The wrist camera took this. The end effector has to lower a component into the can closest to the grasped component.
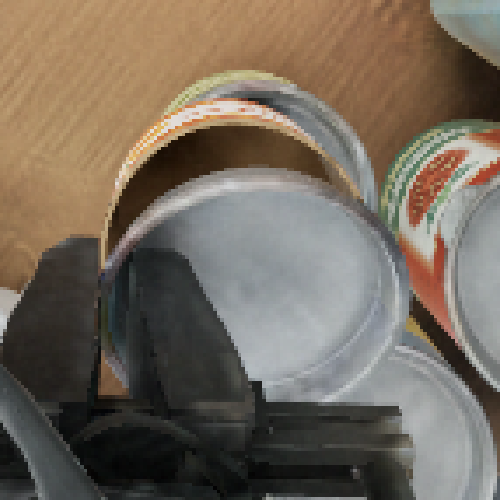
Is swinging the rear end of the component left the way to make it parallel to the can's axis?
yes
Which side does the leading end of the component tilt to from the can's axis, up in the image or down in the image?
up
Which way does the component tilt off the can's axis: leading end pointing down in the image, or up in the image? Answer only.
up
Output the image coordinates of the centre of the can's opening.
(238, 257)
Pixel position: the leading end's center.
(247, 280)
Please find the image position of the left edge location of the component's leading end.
(108, 287)
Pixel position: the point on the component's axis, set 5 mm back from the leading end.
(250, 297)
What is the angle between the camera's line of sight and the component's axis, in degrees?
43.0 degrees
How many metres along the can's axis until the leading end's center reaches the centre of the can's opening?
Unclear from nearly end-on: probably 0.0000 to 0.0220 m. A look from the side would settle it.
